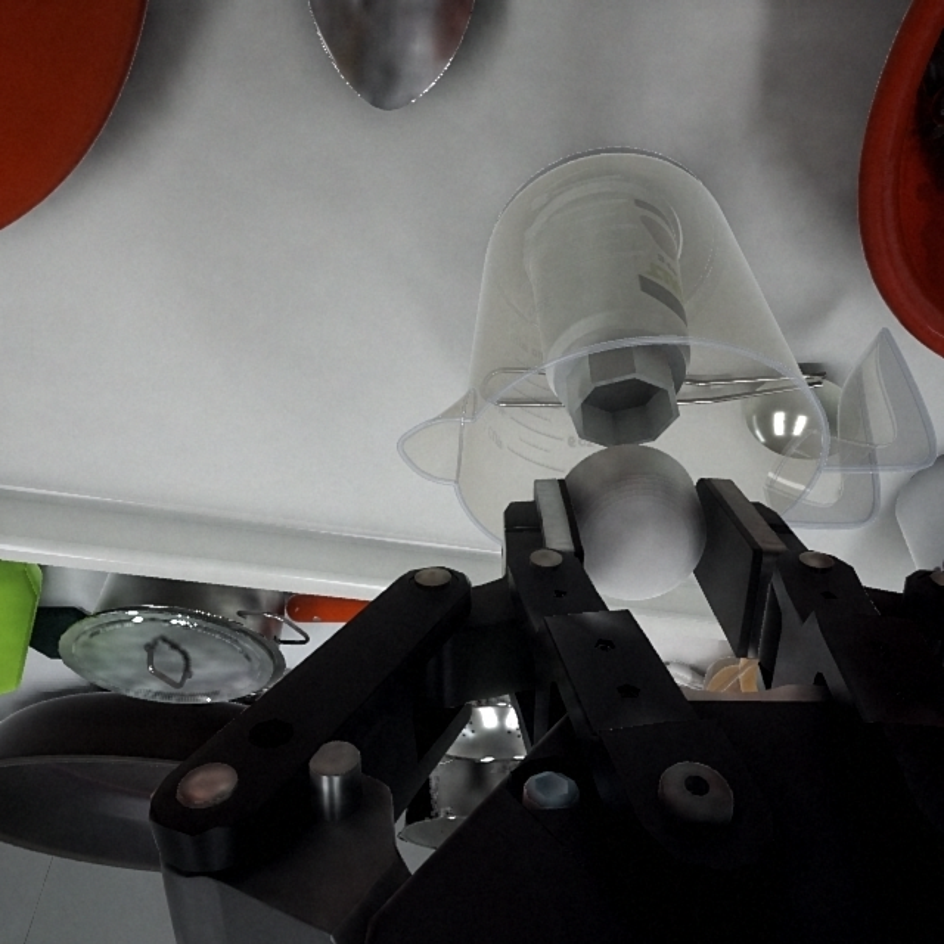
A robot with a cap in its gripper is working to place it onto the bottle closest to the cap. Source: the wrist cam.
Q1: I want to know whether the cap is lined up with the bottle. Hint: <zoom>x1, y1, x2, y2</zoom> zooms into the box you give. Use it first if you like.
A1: <zoom>450, 270, 800, 620</zoom>
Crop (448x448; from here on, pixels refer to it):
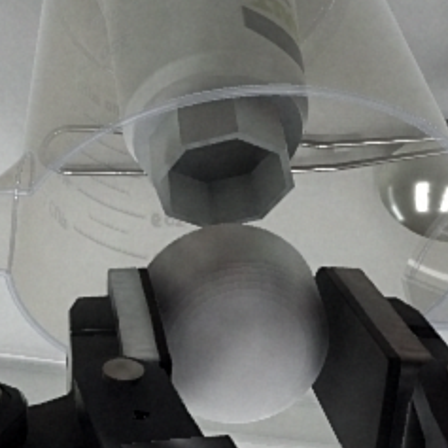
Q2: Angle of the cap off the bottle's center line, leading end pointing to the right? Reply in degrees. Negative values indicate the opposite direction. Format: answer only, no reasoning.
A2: -7
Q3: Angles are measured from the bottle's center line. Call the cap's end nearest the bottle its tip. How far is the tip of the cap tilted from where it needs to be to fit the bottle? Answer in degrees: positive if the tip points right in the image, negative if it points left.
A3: -7°
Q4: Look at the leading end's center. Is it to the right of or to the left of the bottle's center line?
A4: Left
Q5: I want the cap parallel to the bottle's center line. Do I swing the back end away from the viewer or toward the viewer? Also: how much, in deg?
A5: Away, 29°
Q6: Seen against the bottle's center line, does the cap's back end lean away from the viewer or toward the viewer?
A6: Toward
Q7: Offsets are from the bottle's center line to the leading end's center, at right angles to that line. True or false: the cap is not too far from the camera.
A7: False
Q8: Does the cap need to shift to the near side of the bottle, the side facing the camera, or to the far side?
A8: near
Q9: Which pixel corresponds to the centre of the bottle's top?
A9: (223, 184)
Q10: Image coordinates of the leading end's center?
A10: (224, 311)
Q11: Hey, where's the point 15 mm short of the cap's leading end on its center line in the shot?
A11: (241, 350)
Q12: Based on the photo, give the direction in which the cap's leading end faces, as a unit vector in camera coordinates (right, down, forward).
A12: [0.01, -0.36, 0.93]
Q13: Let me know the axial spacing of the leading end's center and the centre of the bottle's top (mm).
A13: 25.5 mm
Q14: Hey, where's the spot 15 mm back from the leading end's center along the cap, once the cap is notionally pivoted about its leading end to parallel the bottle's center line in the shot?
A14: (234, 386)
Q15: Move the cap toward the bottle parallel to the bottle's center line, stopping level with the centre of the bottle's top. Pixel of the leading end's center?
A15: (210, 201)
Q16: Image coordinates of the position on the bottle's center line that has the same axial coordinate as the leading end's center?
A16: (239, 294)
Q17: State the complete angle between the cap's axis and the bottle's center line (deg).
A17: 30°
